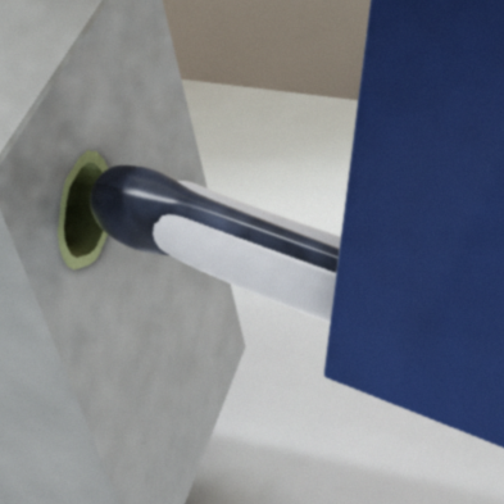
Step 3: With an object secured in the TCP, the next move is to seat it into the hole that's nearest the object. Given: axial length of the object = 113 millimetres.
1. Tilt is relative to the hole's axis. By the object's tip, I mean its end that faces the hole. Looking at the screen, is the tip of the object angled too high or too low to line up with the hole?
Too high

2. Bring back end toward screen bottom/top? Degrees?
Toward screen top, 7°

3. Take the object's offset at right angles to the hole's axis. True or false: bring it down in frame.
True

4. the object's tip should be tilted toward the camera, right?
yes

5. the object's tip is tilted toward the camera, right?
no

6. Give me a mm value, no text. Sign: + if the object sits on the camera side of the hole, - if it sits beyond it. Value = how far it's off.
2.2
